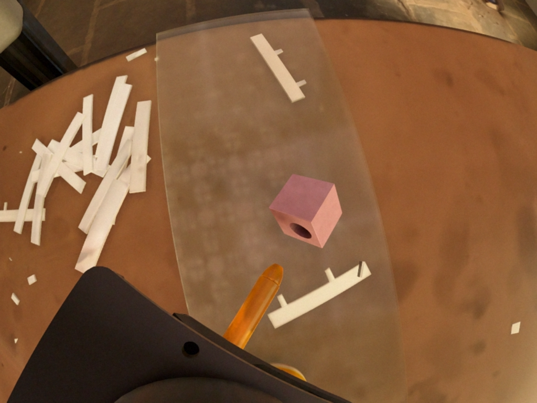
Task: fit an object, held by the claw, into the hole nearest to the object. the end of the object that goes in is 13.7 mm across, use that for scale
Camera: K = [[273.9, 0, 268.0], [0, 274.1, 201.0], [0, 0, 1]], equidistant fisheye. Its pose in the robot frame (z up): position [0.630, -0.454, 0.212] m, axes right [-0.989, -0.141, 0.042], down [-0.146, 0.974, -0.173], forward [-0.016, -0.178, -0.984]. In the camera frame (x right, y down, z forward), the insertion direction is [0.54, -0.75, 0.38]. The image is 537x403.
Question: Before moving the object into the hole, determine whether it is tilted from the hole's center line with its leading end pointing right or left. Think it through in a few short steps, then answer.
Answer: Leading end at [278, 266]
30 mm back along its center line: [253, 308]
If it were straight, that would be at [251, 307]
The difference has a component of 2.8 px right
At about 1.71 px/mm, that's 2.8 / 1.71 = 1.6 mm
Its back end leans asin(1.6 / 30) = 3° that way, so its leading end points left
Answer: left
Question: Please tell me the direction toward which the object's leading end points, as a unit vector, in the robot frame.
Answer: [-0.38, -0.88, -0.29]
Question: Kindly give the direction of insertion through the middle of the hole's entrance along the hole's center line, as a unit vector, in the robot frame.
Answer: [-0.43, -0.87, -0.22]
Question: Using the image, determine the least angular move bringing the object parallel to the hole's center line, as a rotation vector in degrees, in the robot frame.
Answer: [-4, 3, -3]
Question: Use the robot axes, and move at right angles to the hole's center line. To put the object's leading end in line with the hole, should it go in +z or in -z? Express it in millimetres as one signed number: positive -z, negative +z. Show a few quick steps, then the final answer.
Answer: Move right ≈ -0.4 mm, along [-0.90, 0.42, 0.10]
Move away from the camera ≈ 0.2 mm, along [0.01, 0.24, -0.97]
z: -0.4 × 0.1 + 0.2 × -0.97 = -0.2 mm
Answer: +0.2
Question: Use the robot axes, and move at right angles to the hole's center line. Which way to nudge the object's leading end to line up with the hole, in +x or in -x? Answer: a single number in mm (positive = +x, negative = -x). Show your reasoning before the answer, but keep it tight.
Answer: Move right ≈ -0.4 mm, along [-0.90, 0.42, 0.10]
Move away from the camera ≈ 0.2 mm, along [0.01, 0.24, -0.97]
x: -0.4 × -0.9 + 0.2 × 0.01 = 0.4 mm
Answer: +0.4
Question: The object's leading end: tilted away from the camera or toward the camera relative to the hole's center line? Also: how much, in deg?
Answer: away, 4°
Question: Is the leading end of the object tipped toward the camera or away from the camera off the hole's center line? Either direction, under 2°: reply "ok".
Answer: away
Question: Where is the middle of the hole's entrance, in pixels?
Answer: [300, 230]
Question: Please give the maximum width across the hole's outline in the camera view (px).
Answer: 26 px
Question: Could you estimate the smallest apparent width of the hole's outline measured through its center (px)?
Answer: 9 px
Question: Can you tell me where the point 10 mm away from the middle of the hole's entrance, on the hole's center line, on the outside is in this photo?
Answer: [292, 243]
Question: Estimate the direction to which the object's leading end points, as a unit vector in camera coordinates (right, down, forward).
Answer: [0.49, -0.75, 0.45]
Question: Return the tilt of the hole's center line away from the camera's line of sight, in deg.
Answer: 69°
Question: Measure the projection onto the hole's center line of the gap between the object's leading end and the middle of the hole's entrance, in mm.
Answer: 27.1 mm
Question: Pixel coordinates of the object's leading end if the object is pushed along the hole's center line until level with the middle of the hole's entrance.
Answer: [300, 231]
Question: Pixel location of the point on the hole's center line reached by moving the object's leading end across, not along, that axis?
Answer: [277, 265]
